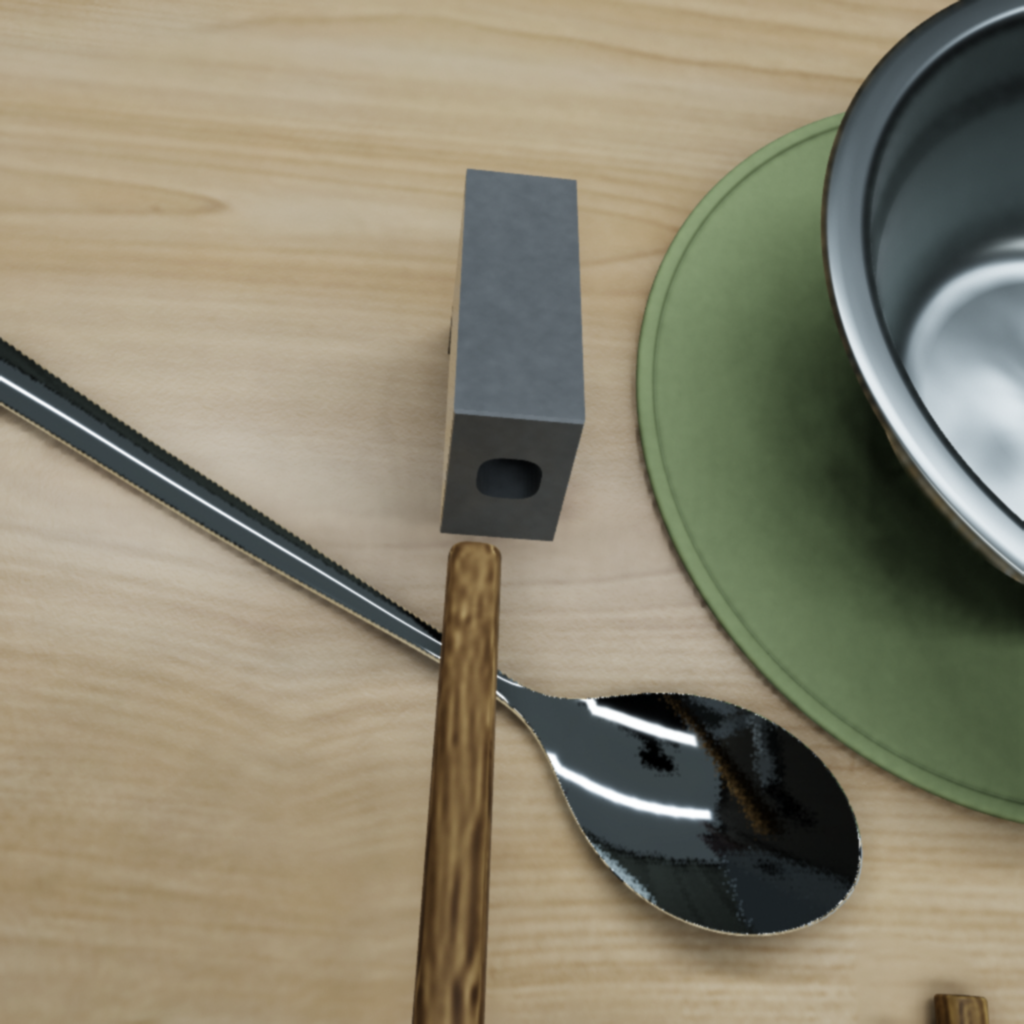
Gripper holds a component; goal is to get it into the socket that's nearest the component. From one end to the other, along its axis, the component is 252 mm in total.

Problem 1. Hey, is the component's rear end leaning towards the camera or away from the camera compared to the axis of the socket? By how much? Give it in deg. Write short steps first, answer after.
If it were straight, the component would be seen about 57° from end-on
It's seen about 43° from end-on
Its rear end leans 57 - 43 = 14° towards the camera, so its leading end points away from the camera
So: towards, 14°
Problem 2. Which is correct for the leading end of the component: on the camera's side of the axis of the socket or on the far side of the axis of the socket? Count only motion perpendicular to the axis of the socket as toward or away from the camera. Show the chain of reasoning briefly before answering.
Leading end at x=474, y=558, socket at x=508, y=479
Gap along the axis ≈ 14.4 mm
Pushed straight in, it lands at x=477, y=475
Its miss has a component of 2.5 px towards the camera
Scale that way ≈ 4.17 px/mm
Offset = 2.5 / 4.17 = 0.6 mm
So: camera's side
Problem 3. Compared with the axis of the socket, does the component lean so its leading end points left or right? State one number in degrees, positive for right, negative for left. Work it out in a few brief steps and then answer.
Leading end at x=474, y=558
50 mm back along its center line: x=455, y=886
If it were straight, that would be at x=461, y=932
The difference has a component of 4.8 px left
At about 9.27 px/mm, that's 4.8 / 9.27 = 0.5 mm
Its rear end leans asin(0.5 / 50) = 1° that way, so its leading end points right
So: 1
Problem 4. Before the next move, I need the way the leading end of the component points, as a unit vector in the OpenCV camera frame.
[0.01, -0.65, 0.76]
